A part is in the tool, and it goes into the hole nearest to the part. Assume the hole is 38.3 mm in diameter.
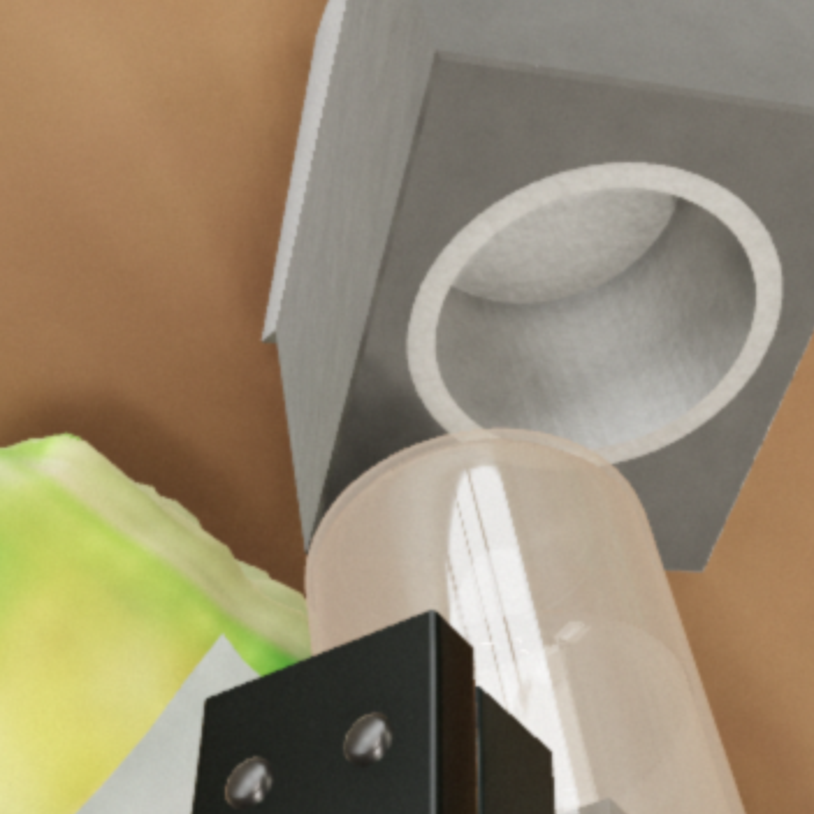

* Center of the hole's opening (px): (598,327)
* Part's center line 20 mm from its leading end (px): (508,698)
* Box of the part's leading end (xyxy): [312, 418, 631, 645]
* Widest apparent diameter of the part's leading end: 323 px
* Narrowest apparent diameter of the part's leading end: 220 px
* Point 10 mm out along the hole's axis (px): (619,382)
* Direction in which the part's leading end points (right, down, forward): [-0.19, -0.64, 0.74]
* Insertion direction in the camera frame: [-0.21, -0.63, 0.75]
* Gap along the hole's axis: 0.0314 m
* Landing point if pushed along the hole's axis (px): (425,343)
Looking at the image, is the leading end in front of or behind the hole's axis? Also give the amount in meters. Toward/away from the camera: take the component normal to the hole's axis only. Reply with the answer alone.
In front, 0.0055 m
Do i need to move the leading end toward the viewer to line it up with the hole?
No
